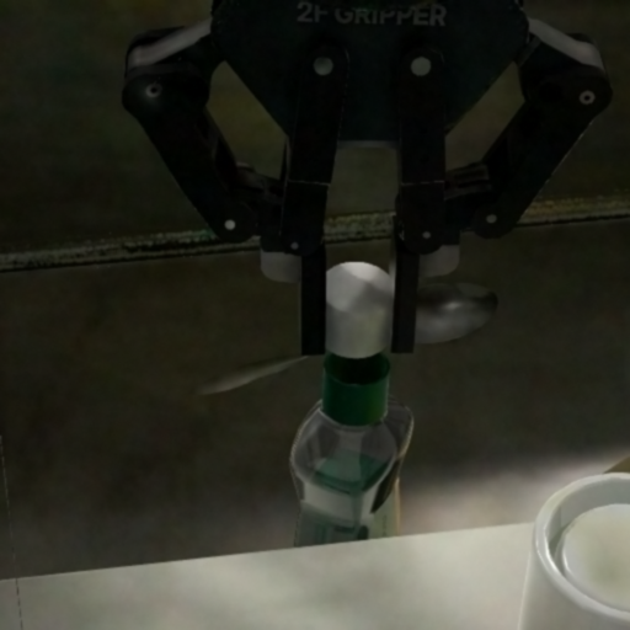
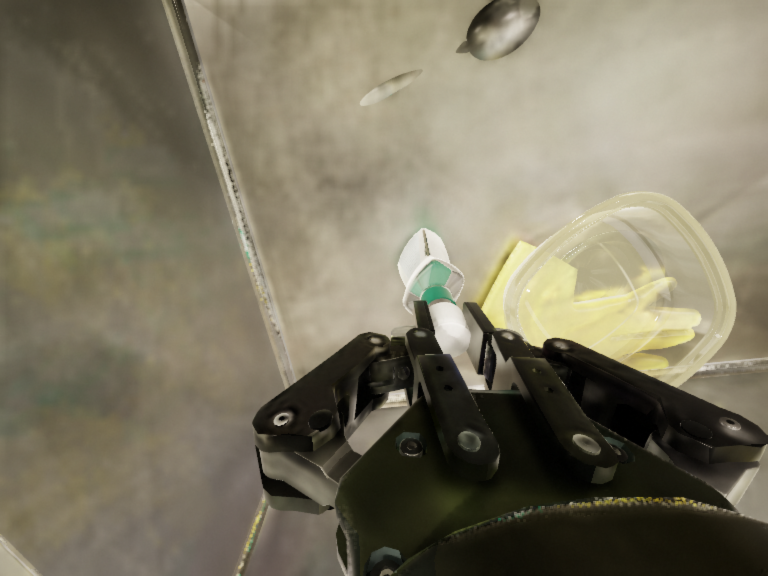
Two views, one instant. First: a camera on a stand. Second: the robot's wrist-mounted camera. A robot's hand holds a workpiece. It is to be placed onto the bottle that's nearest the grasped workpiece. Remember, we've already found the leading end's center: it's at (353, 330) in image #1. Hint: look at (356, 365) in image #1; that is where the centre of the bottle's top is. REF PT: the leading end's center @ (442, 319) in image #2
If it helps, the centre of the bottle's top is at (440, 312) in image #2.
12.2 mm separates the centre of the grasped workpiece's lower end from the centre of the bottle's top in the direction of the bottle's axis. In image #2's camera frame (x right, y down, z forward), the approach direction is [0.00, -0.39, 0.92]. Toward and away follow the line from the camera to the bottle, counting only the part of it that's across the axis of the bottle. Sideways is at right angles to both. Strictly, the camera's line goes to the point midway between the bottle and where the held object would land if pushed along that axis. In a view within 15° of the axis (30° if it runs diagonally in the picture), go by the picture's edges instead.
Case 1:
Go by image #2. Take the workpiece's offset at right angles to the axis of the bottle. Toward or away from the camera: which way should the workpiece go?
Away from the camera
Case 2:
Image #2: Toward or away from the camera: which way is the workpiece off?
Toward the camera
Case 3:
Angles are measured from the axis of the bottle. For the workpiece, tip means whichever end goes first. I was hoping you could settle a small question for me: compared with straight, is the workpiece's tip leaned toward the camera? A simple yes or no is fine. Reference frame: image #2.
Yes
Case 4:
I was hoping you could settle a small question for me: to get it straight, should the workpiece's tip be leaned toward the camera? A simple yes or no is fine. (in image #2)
No
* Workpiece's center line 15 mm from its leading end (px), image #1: (356, 296)
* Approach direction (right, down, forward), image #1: [-0.03, 0.77, 0.64]
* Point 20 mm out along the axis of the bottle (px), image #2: (447, 330)
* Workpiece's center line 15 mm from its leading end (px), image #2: (447, 337)
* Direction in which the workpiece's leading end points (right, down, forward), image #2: [0.00, -0.49, 0.87]
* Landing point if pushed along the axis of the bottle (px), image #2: (438, 309)
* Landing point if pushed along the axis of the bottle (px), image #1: (352, 361)
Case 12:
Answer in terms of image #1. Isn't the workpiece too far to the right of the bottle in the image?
No
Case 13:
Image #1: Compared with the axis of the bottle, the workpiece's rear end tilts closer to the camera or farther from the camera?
Closer
